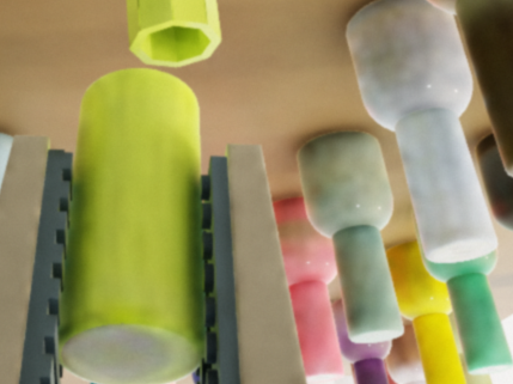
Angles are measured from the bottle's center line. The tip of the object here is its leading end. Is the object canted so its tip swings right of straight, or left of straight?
Right
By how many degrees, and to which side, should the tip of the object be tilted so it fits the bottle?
5° to the left
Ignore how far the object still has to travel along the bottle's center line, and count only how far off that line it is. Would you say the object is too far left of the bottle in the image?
Yes
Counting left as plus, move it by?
-6 mm
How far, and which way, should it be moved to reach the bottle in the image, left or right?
6 mm right
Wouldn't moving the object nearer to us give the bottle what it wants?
Yes
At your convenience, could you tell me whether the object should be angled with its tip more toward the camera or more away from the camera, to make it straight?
Toward
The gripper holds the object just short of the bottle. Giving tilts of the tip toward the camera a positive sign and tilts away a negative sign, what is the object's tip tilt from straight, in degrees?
-13°
